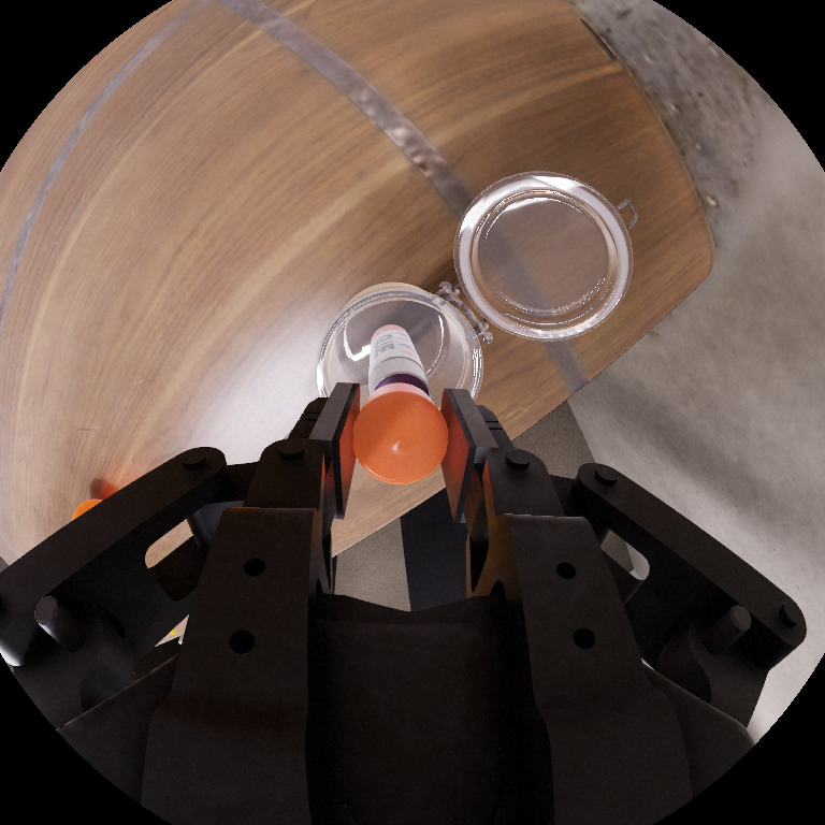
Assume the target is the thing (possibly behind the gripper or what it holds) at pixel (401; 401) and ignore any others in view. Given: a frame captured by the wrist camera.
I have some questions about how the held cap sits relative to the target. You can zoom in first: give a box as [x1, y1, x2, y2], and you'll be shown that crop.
[310, 340, 490, 520]
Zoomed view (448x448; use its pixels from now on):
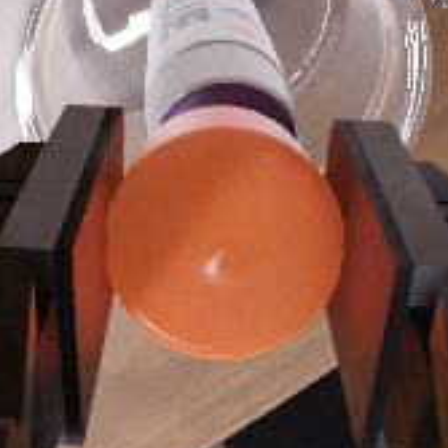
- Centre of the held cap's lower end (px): (220, 203)
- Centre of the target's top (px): (226, 152)
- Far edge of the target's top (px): (238, 222)
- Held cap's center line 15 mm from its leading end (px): (223, 229)
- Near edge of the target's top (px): (214, 77)
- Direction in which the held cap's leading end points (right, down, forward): [-0.06, -0.17, 0.98]
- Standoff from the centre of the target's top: 16.6 mm
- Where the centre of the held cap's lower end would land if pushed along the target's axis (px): (213, 155)
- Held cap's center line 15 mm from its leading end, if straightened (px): (229, 259)

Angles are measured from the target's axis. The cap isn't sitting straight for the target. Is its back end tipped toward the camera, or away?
Toward

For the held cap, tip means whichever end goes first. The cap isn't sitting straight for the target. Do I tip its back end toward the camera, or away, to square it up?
Away
